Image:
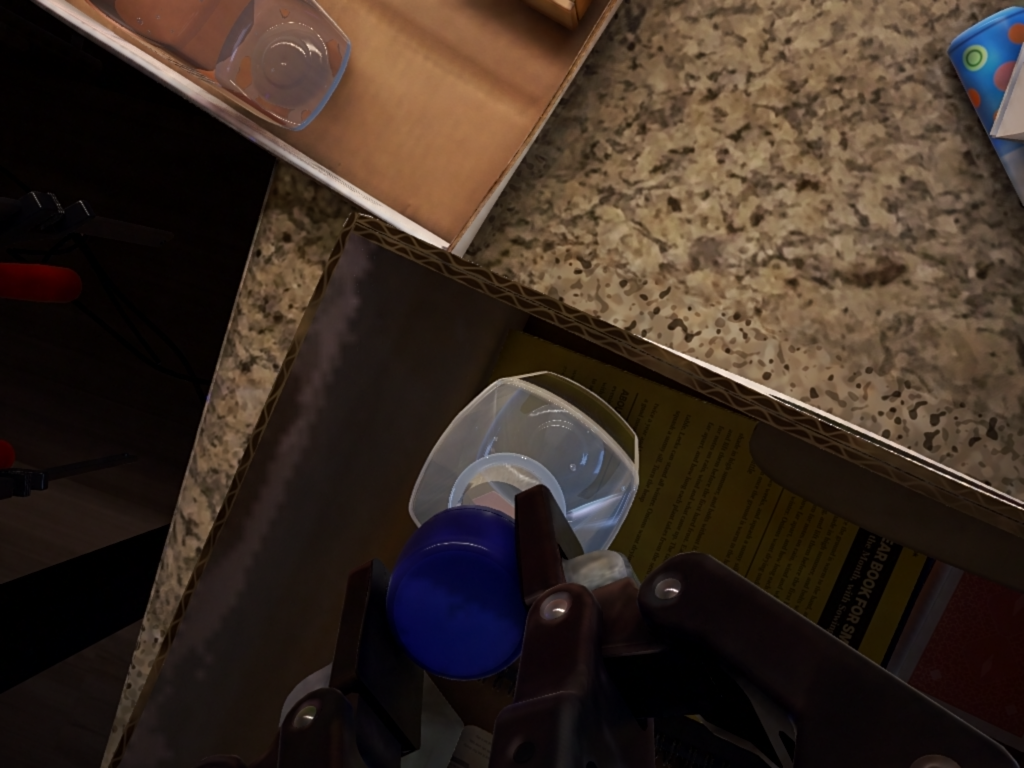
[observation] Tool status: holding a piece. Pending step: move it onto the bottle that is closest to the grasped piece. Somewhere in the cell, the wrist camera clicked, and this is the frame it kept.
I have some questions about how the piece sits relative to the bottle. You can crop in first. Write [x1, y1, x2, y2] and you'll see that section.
[320, 400, 610, 690]
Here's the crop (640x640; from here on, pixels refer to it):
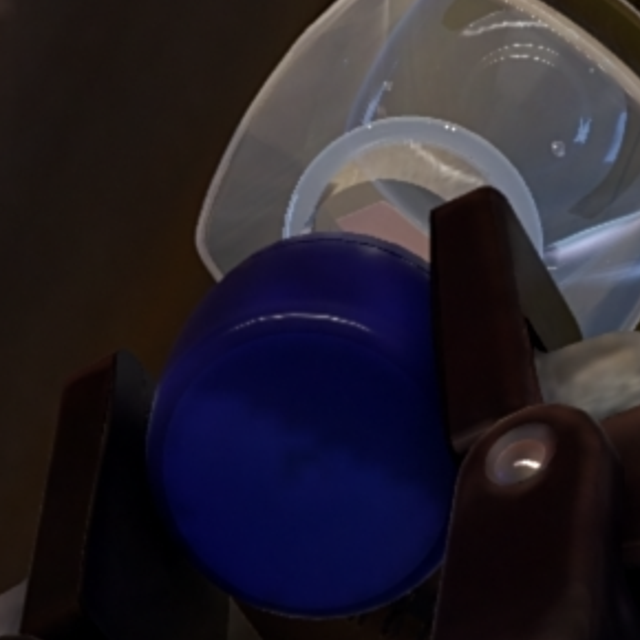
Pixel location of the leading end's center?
(339, 375)
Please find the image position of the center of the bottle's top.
(387, 277)
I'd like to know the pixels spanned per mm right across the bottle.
8.5
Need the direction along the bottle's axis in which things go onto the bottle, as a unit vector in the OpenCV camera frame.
[0.15, -0.03, 0.99]
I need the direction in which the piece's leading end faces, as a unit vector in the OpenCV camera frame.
[0.08, -0.16, 0.98]
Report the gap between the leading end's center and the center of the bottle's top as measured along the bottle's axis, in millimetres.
34
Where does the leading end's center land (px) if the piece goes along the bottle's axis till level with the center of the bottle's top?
(395, 301)
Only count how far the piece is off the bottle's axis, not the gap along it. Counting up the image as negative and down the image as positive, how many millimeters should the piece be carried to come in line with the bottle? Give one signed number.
-3 mm
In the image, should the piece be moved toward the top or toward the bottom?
Top
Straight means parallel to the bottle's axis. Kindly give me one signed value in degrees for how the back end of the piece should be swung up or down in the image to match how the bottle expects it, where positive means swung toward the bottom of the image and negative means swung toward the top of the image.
-7°
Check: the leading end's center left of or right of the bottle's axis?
right
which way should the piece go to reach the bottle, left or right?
left
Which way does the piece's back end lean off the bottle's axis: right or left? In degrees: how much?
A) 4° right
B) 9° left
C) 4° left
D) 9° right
A
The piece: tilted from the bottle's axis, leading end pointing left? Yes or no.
yes
